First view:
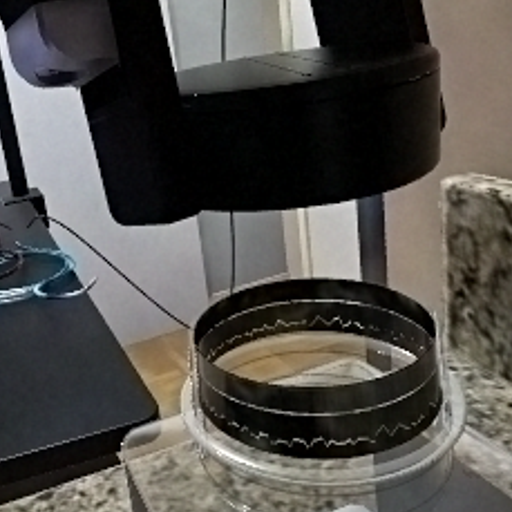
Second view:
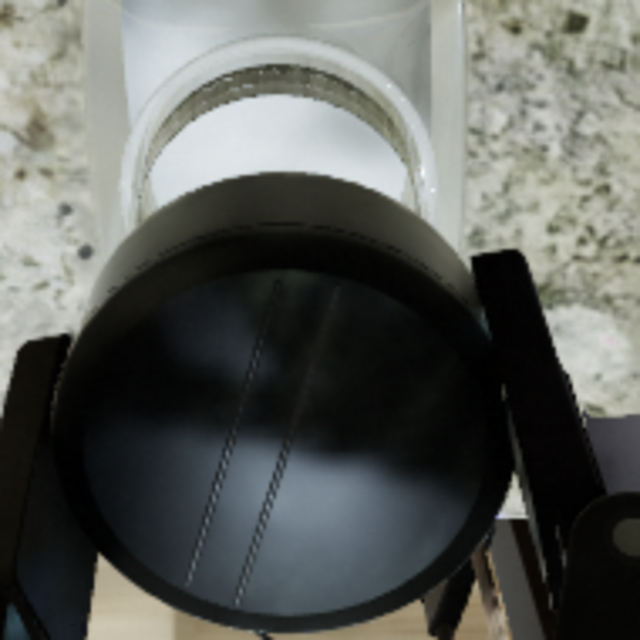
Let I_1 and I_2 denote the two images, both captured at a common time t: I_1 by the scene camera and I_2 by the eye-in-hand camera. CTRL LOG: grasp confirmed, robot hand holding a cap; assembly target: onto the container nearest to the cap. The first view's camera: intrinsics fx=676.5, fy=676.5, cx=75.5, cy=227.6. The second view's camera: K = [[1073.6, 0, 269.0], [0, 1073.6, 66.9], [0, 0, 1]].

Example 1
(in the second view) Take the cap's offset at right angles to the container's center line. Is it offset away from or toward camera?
Away
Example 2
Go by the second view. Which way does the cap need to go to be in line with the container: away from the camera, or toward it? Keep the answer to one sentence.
It needs to go toward the camera.
